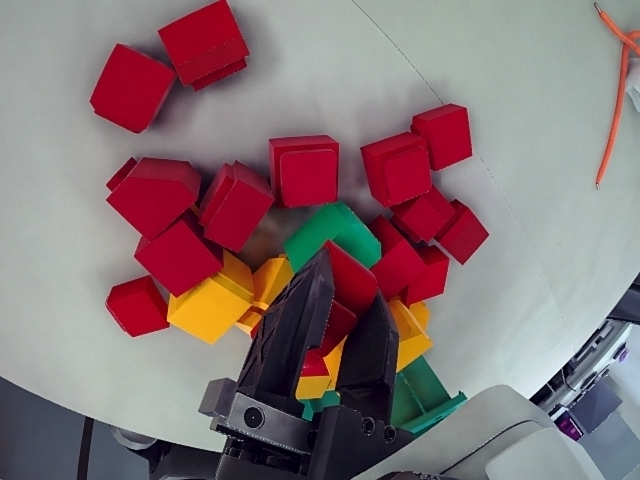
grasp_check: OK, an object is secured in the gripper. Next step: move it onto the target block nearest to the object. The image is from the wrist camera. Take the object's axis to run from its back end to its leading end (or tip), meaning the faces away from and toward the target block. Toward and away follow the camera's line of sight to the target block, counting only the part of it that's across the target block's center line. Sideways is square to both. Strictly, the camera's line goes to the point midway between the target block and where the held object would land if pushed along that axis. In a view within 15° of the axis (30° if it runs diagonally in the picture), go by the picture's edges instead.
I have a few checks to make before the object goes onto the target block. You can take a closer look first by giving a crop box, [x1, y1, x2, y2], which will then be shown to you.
[140, 200, 390, 450]
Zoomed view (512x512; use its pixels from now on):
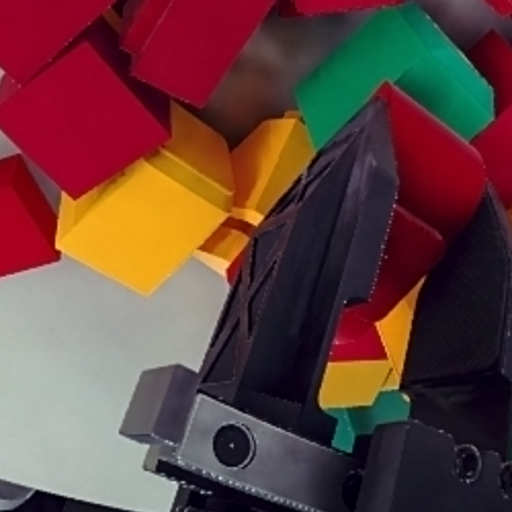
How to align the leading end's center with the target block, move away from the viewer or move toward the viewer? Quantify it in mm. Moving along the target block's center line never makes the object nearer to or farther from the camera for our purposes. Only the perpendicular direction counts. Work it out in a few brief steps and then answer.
Leading end at (350, 211), target block at (410, 132)
Gap along the axis ≈ 11.3 mm
Pushed straight on, it lands at (339, 183)
Its miss has a component of 15.7 px away from the viewer
Scale that way ≈ 2.92 px/mm
Offset = 15.7 / 2.92 = 5.4 mm
Answer: Toward, 5.4 mm
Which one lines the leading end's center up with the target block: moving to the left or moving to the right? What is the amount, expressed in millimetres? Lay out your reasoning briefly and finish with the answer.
Leading end at (350, 211), target block at (410, 132)
Gap along the axis ≈ 11.3 mm
Pushed straight on, it lands at (339, 183)
Its miss has a component of 86.0 px to the left
Scale that way ≈ 3.85 px/mm
Offset = 86.0 / 3.85 = 22.3 mm
Answer: Right, 22.3 mm
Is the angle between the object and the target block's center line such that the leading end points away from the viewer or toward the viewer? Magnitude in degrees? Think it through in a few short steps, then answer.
If it were straight, the object would be seen about 44° from end-on
It's seen about 31° from end-on
Its back end leans 44 - 31 = 13° toward the viewer, so its leading end points away from the viewer
Answer: Away, 13°
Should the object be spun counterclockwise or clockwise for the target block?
Clockwise
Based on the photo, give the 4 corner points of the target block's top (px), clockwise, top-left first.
(315, 149), (431, 46), (497, 116), (391, 207)
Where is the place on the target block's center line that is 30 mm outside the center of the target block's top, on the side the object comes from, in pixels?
(453, 207)
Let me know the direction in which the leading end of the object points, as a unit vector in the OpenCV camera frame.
[-0.22, -0.31, 0.93]
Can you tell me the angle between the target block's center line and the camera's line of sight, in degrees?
40°
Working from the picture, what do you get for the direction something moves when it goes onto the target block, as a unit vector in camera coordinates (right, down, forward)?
[-0.27, -0.49, 0.82]
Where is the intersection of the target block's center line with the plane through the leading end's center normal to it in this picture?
(425, 158)
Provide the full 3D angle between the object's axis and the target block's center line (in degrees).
13°
